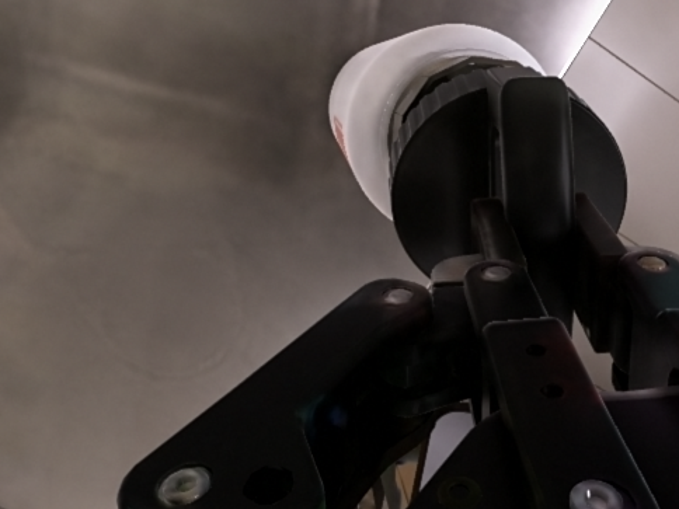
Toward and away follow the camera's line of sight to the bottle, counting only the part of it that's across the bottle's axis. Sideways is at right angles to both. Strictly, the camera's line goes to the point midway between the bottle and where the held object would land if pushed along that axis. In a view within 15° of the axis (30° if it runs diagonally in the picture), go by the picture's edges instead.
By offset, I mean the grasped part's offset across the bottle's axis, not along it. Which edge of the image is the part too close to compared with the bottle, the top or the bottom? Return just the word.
bottom

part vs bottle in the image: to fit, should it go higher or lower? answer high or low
high

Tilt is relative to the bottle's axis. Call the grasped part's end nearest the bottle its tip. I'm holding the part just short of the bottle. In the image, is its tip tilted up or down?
Up

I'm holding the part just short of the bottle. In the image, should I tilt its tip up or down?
Down
